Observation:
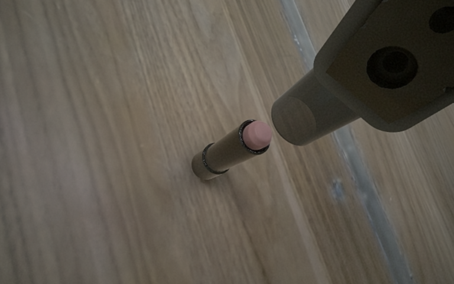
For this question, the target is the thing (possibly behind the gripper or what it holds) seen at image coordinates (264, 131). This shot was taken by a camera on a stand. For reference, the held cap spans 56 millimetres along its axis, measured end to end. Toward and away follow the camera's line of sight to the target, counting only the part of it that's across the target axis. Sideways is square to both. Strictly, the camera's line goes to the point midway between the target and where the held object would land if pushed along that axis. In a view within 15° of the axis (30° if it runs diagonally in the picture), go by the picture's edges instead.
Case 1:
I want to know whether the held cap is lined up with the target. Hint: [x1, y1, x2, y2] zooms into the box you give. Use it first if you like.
[200, 40, 350, 190]
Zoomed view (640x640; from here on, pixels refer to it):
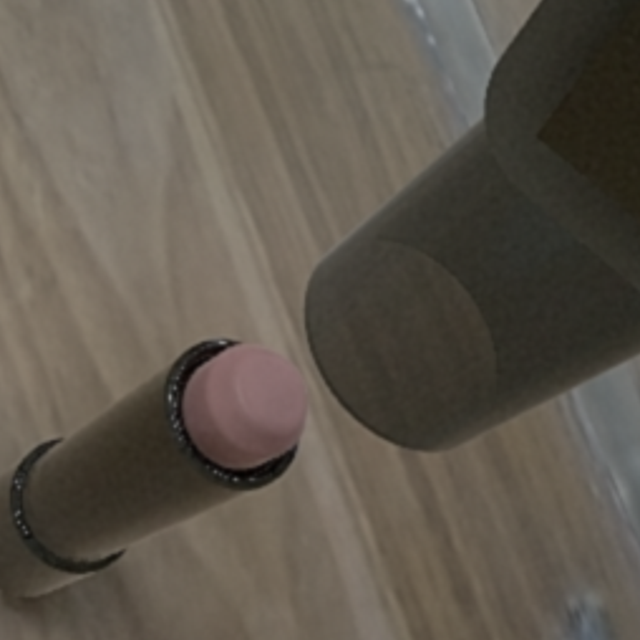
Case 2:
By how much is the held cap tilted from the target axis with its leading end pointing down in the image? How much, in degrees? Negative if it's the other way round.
4
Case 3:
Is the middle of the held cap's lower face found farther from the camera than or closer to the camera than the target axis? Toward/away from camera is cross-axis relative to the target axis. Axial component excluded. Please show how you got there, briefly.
Leading end at (405, 340), target at (273, 390)
Gap along the axis ≈ 19.4 mm
Pushed straight on, it lands at (270, 414)
Its miss has a component of 14.3 px closer to the camera
Scale that way ≈ 8.32 px/mm
Offset = 14.3 / 8.32 = 1.7 mm
So: closer
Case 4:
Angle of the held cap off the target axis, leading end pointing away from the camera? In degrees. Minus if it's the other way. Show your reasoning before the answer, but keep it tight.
Leading end at (405, 340)
10 mm back along its center line: (490, 282)
If it were straight, that would be at (497, 290)
The difference has a component of 1.3 px closer to the camera
At about 9.47 px/mm, that's 1.3 / 9.47 = 0.1 mm
Its back end leans asin(0.1 / 10) = 1° that way, so its leading end points farther from the camera
So: 1
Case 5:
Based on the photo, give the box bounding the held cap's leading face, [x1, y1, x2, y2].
[303, 237, 500, 452]
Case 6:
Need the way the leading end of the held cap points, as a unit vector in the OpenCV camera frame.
[-0.38, 0.34, 0.86]
